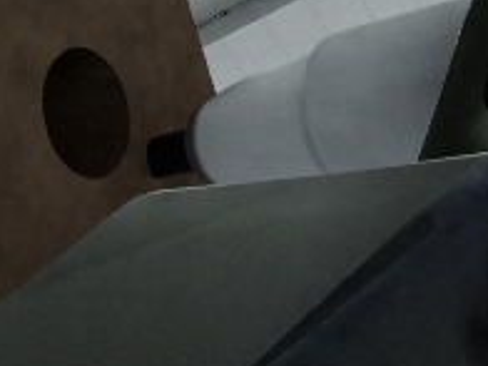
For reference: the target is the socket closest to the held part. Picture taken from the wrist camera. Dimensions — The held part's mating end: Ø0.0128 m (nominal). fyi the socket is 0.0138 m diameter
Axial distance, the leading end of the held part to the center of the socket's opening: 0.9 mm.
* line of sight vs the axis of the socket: 52°
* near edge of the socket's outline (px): (44, 121)
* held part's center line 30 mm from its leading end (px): (376, 107)
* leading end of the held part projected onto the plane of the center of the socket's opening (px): (143, 161)
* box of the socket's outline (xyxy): [42, 47, 130, 178]
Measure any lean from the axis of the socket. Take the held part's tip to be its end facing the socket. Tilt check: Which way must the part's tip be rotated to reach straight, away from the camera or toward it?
The tip must be rotated 6° toward the camera.
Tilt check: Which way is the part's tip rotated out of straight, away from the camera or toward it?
The tip is rotated 6° away from the camera.
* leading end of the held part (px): (150, 159)
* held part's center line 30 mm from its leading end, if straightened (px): (391, 102)
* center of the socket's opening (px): (87, 112)
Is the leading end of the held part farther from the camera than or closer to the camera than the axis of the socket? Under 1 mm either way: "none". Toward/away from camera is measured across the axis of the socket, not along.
farther
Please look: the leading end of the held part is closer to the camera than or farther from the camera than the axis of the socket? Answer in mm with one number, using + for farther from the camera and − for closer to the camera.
7.5
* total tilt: 6°
